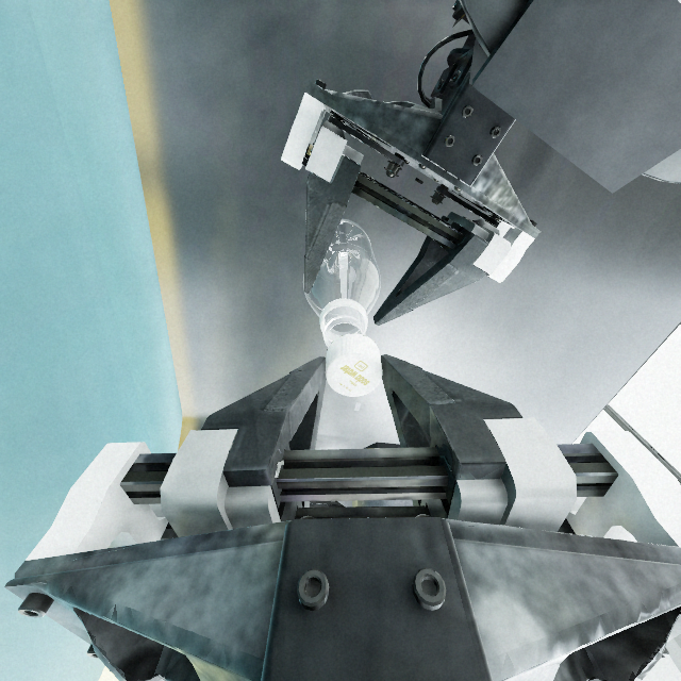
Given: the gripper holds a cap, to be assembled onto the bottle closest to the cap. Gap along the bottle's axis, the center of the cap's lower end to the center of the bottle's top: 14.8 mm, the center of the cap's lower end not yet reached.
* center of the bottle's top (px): (344, 338)
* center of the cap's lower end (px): (353, 355)
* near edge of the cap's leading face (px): (351, 332)
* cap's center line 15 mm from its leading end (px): (353, 372)
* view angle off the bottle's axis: 33°
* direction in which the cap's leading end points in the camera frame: [0.01, -0.53, 0.85]
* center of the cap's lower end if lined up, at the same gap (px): (345, 353)
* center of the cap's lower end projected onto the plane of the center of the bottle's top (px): (351, 341)
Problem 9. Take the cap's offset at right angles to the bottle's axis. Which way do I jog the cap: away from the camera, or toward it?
toward
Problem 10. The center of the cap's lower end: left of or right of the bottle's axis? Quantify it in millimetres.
right, 4.3 mm
